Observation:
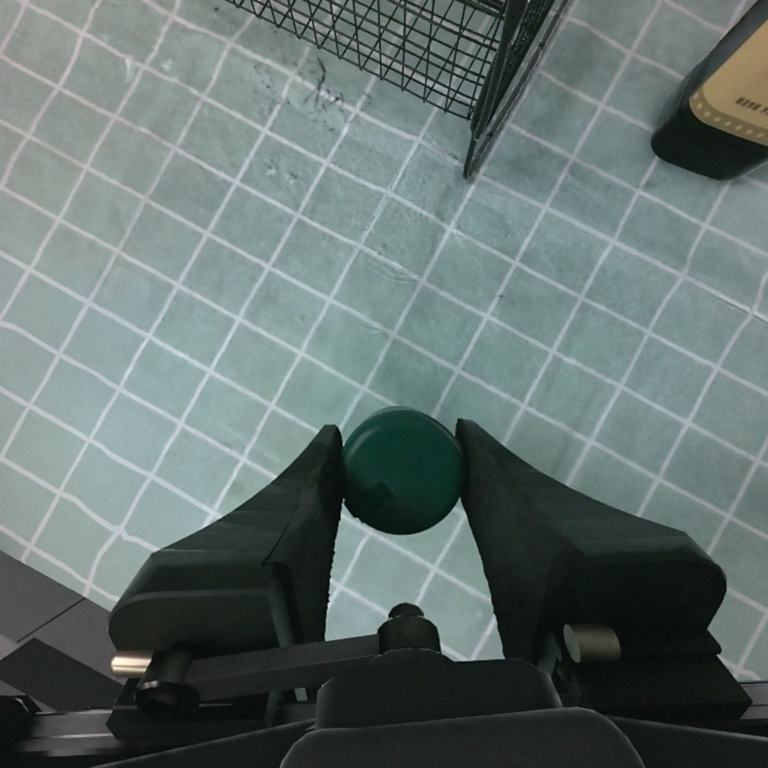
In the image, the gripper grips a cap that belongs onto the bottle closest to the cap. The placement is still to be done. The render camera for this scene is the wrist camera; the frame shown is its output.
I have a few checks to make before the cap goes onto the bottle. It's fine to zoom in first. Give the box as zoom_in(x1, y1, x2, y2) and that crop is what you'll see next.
zoom_in(190, 310, 510, 630)
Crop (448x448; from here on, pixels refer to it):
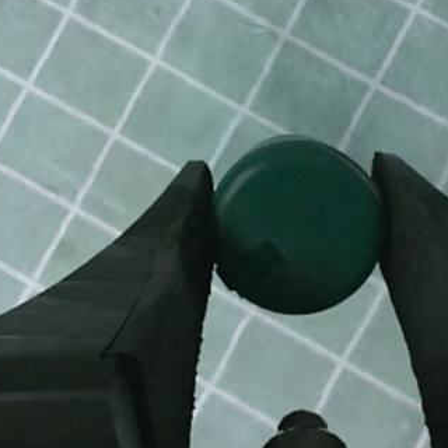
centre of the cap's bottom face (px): [291, 199]
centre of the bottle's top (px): [285, 255]
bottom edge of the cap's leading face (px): [291, 264]
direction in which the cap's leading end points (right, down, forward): [0.02, -0.11, 0.99]
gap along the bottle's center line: 3.1 mm
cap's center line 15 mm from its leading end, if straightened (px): [292, 211]
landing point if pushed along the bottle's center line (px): [291, 197]
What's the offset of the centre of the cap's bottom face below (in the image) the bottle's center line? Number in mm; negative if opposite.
-14.4
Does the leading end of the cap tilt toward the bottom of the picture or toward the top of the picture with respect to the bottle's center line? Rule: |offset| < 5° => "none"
up
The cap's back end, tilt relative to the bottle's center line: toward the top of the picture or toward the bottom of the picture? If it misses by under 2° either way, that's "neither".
down
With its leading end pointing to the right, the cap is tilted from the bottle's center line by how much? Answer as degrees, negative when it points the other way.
0
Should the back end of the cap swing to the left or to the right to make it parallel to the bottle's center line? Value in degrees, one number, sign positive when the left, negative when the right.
0
